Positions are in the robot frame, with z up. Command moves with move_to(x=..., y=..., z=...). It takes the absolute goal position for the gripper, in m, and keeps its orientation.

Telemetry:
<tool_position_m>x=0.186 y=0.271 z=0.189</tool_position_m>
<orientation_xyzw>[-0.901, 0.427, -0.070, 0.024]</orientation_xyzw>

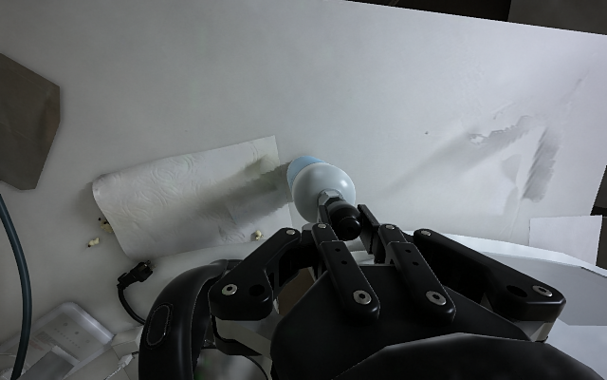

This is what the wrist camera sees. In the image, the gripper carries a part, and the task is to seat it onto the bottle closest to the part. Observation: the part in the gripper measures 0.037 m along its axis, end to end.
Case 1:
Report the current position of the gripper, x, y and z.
x=0.186 y=0.271 z=0.189
